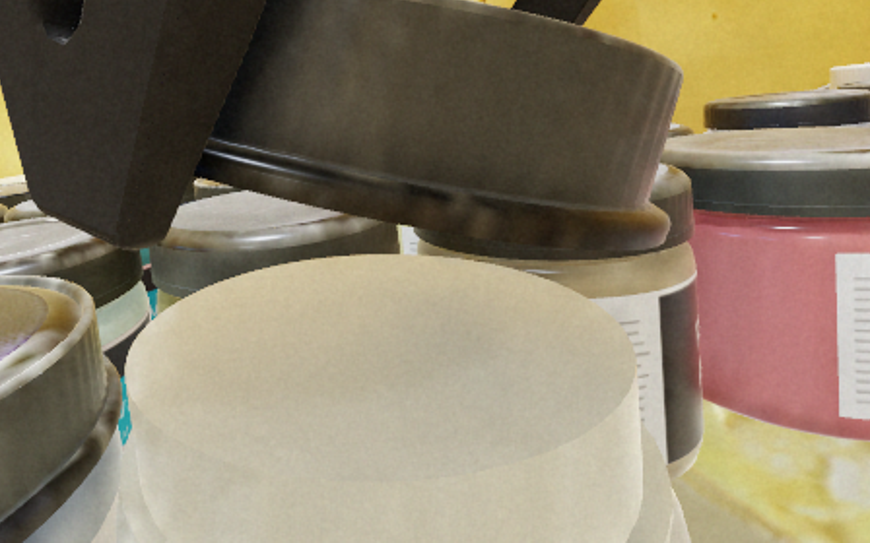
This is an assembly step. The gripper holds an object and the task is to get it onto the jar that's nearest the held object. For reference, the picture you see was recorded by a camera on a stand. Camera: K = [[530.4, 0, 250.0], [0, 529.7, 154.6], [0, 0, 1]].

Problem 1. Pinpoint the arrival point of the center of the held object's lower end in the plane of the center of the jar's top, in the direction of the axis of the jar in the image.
x=352, y=318

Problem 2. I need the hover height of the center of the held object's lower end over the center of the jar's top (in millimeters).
23

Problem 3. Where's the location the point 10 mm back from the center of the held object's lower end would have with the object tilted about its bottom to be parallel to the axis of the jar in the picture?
x=327, y=75

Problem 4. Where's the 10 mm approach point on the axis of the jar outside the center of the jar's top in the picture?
x=348, y=248

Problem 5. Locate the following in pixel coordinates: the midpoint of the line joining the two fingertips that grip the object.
x=324, y=202

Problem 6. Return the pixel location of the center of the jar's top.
x=355, y=321

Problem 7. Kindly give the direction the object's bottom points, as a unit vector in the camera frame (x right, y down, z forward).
[-0.18, 0.97, 0.15]

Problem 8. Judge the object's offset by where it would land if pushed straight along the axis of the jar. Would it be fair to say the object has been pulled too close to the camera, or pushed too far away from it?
pushed

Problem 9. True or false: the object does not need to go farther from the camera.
True

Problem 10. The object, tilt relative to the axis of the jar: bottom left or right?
Left

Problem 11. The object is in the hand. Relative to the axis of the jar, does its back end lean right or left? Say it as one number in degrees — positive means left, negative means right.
-18

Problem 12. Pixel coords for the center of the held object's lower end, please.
x=335, y=150

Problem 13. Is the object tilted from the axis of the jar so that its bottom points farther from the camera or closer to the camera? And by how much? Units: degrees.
1 deg farther

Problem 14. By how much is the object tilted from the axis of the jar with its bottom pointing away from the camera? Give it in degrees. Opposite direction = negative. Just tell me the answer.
1

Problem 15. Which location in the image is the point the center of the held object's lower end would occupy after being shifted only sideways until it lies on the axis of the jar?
x=338, y=150
